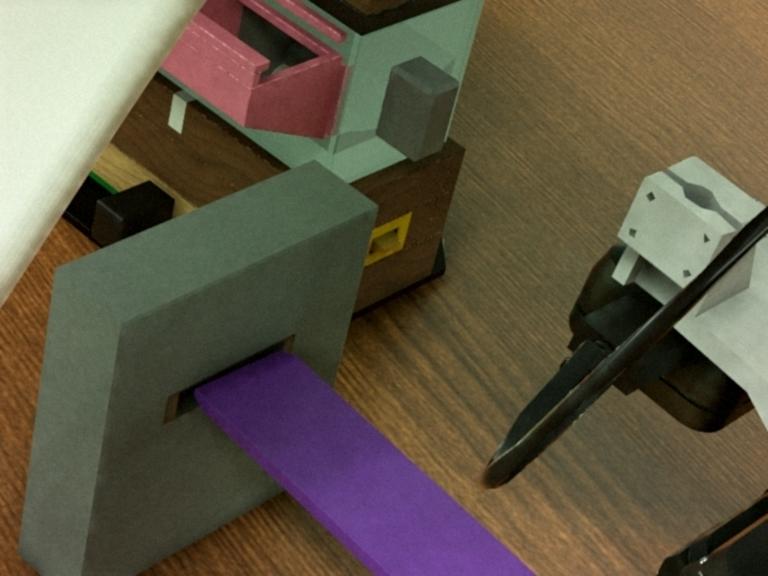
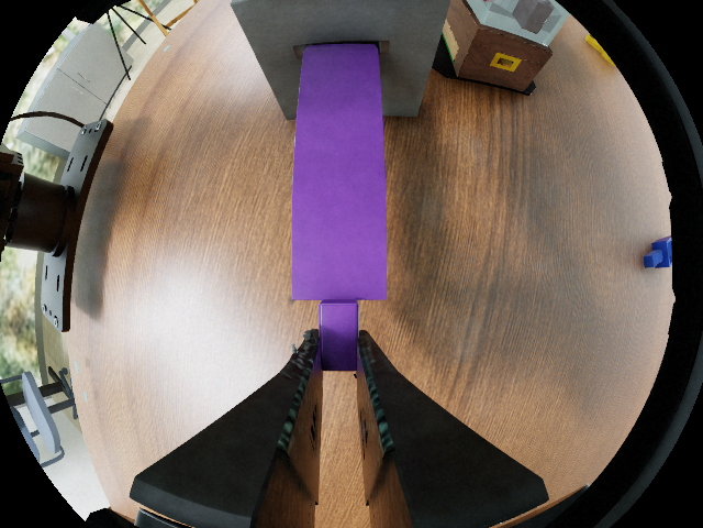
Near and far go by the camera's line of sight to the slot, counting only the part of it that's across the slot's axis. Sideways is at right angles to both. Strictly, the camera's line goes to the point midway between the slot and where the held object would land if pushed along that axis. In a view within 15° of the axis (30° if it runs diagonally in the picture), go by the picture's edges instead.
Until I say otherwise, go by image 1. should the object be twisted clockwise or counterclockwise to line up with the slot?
counterclockwise
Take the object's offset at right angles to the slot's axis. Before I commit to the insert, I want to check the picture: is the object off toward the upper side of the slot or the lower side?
It's off toward the upper side in the picture.
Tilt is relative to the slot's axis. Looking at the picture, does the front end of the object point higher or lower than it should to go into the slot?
higher
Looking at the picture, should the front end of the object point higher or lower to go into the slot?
lower
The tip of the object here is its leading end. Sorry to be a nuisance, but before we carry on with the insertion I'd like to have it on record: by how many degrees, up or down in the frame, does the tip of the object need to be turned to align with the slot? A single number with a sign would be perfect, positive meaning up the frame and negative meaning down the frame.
-3°
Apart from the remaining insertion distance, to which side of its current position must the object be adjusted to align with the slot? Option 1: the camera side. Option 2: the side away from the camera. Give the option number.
2
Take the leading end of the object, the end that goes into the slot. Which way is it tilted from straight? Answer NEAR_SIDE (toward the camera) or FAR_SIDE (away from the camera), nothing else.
NEAR_SIDE
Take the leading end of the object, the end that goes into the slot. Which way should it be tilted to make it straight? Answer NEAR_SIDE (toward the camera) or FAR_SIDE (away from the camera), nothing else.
FAR_SIDE
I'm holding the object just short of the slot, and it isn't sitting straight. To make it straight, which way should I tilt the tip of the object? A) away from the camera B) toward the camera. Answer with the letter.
A
